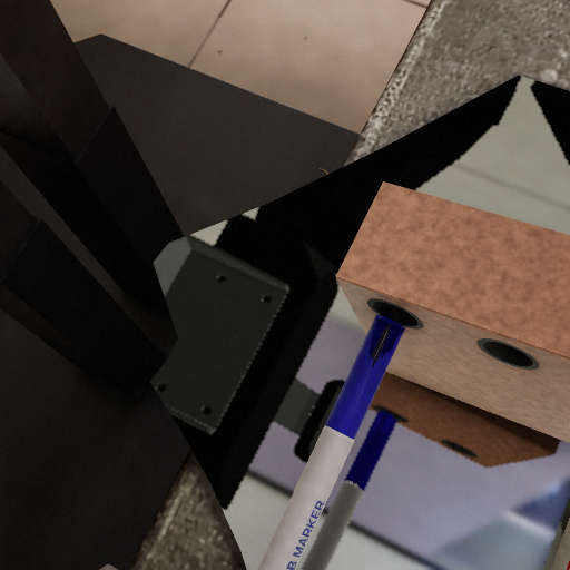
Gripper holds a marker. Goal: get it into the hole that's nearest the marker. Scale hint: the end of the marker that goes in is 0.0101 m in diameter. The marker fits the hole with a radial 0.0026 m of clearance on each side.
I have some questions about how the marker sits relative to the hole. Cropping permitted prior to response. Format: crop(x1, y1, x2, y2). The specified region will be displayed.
crop(320, 270, 470, 420)
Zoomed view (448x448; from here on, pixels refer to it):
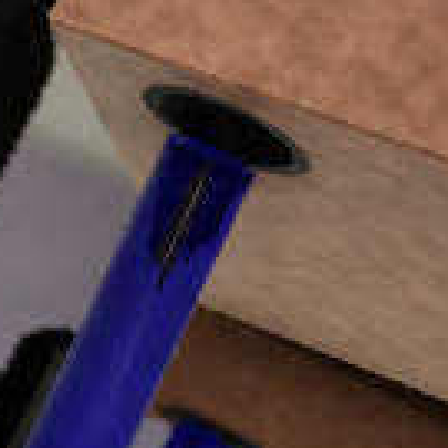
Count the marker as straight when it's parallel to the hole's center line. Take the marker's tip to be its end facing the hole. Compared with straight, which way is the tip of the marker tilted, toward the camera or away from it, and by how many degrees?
Toward the camera, 8.4°
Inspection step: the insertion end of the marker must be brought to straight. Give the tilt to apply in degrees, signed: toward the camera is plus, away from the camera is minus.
-8.4°
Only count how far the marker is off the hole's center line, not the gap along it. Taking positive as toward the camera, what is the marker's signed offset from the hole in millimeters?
-2.3 mm
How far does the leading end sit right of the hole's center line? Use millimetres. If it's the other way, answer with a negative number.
-0.2
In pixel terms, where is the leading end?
x=212, y=153
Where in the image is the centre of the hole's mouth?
x=225, y=130
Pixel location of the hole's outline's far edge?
x=216, y=149
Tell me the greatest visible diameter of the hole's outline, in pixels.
147 px
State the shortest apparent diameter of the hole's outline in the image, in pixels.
43 px
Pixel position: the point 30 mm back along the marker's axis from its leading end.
x=93, y=413
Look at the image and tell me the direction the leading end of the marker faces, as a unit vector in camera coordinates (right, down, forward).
[0.43, -0.89, 0.12]
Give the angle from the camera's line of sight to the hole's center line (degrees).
73.0°
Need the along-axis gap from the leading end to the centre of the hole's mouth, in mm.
2.2 mm
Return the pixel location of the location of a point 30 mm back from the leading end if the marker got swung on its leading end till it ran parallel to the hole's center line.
x=93, y=408
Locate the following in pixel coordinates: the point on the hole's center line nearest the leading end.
x=217, y=148
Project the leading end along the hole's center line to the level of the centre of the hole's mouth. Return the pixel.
x=220, y=135
